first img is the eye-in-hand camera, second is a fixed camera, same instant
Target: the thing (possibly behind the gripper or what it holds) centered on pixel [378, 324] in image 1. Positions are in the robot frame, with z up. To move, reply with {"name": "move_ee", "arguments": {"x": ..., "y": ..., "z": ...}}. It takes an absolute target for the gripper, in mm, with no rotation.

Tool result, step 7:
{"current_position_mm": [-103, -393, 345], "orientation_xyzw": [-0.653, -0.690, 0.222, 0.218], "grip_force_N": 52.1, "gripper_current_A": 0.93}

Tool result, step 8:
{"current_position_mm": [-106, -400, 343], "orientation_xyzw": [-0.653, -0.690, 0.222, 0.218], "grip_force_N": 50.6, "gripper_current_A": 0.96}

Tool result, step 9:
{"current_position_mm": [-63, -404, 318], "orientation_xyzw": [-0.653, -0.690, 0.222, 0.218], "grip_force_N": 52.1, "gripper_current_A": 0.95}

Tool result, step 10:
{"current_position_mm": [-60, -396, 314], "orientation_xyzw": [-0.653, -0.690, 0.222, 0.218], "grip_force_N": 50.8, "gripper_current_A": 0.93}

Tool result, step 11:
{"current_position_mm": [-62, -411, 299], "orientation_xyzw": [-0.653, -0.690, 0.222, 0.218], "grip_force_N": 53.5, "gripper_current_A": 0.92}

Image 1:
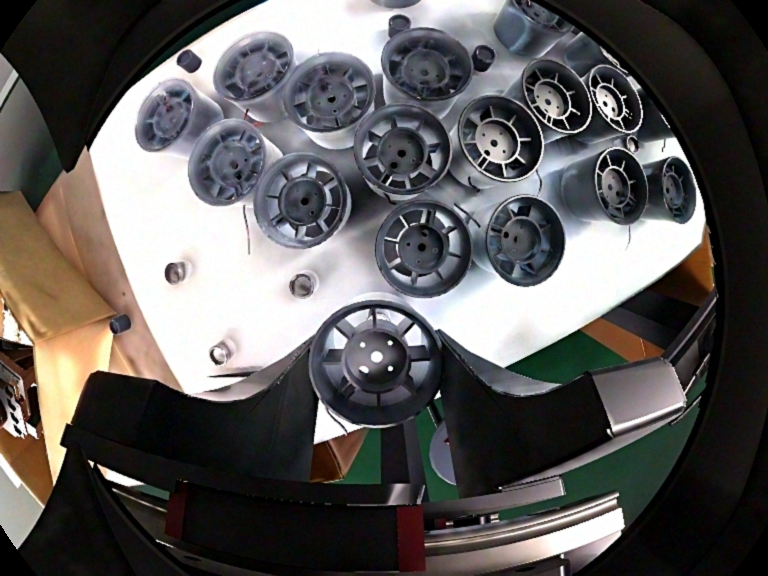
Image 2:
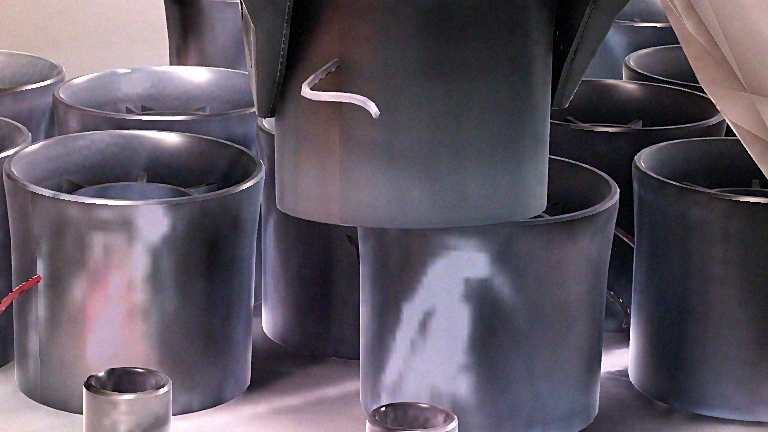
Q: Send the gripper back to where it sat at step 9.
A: {"name": "move_ee", "arguments": {"x": -63, "y": -404, "z": 318}}

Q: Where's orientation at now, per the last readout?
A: [-0.653, -0.690, 0.222, 0.218]
